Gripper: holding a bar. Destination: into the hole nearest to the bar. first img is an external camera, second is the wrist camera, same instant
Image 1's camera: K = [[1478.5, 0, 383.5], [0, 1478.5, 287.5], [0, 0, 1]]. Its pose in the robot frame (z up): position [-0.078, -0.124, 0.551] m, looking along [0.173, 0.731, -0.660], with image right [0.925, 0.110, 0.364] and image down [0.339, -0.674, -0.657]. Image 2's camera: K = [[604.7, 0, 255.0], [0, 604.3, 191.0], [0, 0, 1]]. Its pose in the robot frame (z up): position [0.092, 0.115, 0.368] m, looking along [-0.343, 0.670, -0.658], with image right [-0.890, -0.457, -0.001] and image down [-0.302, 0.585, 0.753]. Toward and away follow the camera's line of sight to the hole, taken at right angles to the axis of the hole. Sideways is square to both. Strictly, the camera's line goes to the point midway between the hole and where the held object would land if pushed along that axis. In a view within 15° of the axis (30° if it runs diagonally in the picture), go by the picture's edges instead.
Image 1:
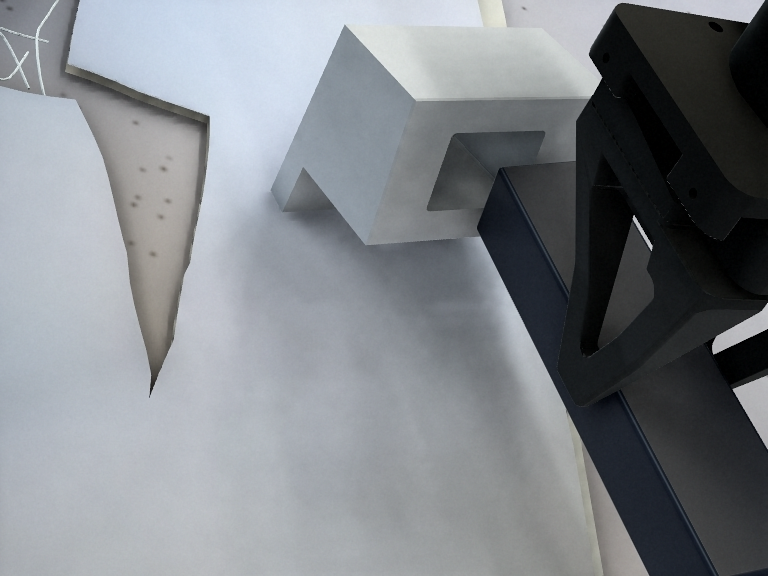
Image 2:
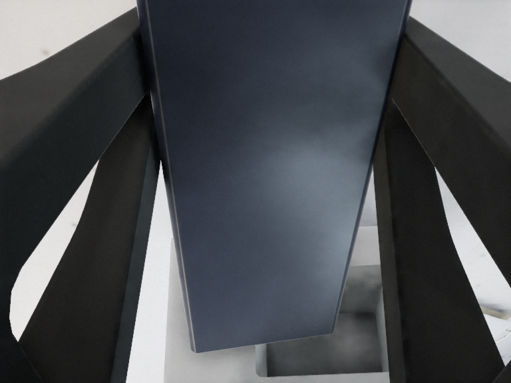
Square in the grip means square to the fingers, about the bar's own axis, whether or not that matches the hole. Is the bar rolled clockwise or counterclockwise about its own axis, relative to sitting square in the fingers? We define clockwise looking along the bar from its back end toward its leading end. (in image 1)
Counterclockwise

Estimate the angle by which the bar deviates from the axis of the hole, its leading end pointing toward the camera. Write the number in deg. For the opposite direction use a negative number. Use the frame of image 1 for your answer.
+1.4

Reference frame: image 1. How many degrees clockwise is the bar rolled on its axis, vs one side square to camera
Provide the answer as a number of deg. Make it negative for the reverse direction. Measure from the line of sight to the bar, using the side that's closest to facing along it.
+35.7

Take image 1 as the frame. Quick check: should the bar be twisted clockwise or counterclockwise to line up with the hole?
clockwise

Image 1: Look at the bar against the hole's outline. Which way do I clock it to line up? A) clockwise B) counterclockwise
A

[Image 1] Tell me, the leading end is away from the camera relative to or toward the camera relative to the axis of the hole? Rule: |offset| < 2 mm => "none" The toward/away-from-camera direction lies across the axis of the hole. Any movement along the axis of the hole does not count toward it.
Away

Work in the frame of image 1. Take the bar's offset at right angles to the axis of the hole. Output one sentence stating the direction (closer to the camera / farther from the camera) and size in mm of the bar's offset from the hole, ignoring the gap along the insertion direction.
The bar is 16 mm farther from the camera.

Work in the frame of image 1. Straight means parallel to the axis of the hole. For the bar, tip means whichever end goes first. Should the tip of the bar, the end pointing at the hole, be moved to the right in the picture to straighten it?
No

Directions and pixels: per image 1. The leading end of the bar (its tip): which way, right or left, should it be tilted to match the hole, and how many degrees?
Left, 12.2°
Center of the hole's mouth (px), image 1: (486, 170)
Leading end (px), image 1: (535, 192)
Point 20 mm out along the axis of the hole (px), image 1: (521, 208)
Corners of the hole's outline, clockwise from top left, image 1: (452, 133), (546, 130), (517, 205), (425, 211)
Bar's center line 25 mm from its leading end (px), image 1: (568, 252)
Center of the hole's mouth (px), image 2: (323, 318)
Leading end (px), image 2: (255, 296)
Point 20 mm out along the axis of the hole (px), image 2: (324, 291)
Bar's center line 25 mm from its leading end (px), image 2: (256, 237)
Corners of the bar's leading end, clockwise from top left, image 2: (181, 260), (310, 244), (335, 335), (191, 356)
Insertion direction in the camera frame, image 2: [0.09, 0.49, 0.87]
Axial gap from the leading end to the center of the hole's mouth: 6 mm
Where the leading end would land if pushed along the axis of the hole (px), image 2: (257, 304)
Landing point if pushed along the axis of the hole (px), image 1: (525, 181)

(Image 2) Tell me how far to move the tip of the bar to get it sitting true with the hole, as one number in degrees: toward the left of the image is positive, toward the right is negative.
-7.1°

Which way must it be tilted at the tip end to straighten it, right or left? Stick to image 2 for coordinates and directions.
right

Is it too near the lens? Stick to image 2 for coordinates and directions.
No
